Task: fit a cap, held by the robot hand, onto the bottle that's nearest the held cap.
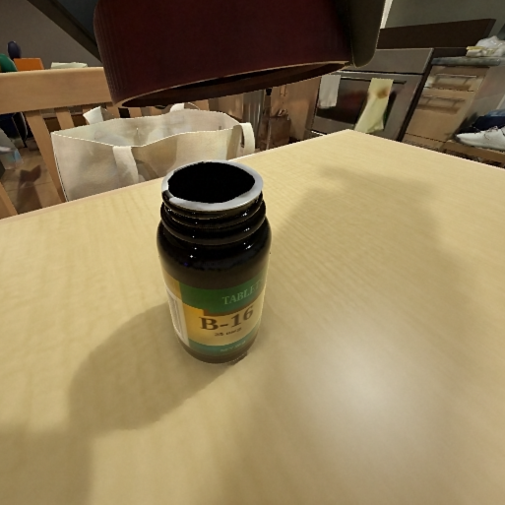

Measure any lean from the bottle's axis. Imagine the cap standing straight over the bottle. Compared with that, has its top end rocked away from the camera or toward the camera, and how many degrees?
Away from the camera, 12 degrees.
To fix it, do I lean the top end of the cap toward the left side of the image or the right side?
Right side
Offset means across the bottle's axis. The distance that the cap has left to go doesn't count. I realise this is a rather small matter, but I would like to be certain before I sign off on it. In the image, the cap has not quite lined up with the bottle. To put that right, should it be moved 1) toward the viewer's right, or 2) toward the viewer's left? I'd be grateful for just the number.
2
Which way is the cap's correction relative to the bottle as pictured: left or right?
Left
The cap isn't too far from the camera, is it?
No, it isn't.
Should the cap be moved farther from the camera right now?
Yes
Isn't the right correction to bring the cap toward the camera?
No
